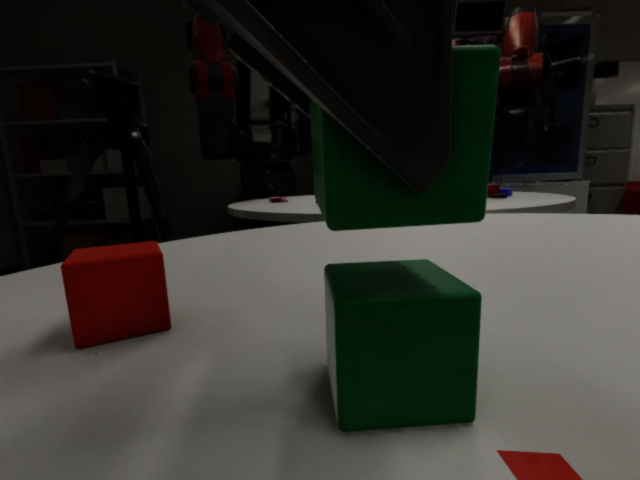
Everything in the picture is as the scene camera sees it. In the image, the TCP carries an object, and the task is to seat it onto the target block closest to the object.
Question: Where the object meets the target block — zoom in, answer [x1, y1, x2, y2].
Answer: [220, 100, 550, 430]
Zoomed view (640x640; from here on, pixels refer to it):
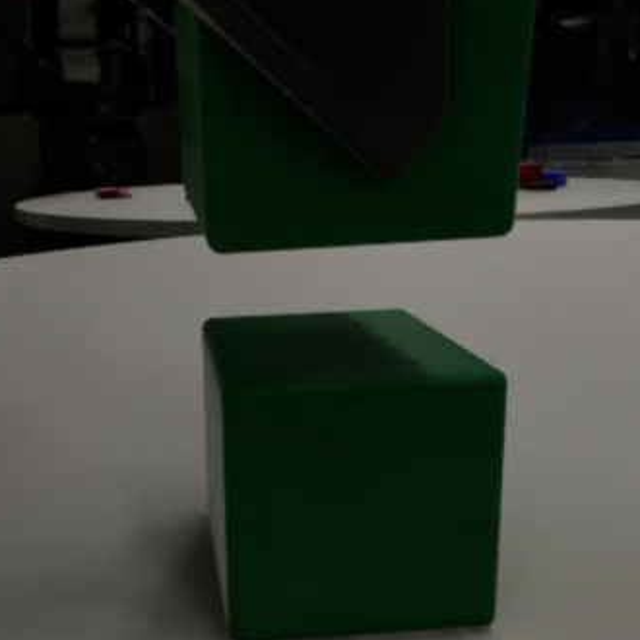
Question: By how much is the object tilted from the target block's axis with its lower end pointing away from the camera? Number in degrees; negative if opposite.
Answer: 8
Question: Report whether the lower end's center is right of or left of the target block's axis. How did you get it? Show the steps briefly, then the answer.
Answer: Lower end at (323, 213), target block at (330, 338)
Gap along the axis ≈ 26.0 mm
Pushed straight on, it lands at (323, 345)
Its miss has a component of 7.1 px left
Scale that way ≈ 5.08 px/mm
Offset = 7.1 / 5.08 = 1.4 mm
Answer: left
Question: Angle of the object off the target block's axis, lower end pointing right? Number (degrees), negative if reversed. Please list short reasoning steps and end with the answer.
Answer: Lower end at (323, 213)
10 mm back along its center line: (324, 161)
If it were straight, that would be at (322, 160)
The difference has a component of 1.4 px right
At about 5.44 px/mm, that's 1.4 / 5.44 = 0.3 mm
Its rear end leans asin(0.3 / 10) = 2° that way, so its lower end points left
Answer: -2
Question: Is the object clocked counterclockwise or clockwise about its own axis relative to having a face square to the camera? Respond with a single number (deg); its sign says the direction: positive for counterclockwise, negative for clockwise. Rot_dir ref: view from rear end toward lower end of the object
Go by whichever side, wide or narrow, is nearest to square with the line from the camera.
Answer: 16
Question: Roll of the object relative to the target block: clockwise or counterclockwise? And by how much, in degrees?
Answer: counterclockwise, 1°
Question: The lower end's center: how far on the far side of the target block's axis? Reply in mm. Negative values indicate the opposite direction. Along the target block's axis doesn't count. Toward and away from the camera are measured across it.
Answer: -5.0
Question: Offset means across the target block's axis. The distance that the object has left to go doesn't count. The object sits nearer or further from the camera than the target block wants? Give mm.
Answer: Nearer, 5.0 mm.
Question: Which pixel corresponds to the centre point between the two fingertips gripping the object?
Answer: (360, 129)
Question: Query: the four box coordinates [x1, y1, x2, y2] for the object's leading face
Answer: [184, 183, 516, 258]
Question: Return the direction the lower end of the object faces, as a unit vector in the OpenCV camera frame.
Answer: [0.04, 0.95, 0.31]
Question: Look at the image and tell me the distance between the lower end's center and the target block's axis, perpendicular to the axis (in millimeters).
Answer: 5.2 mm
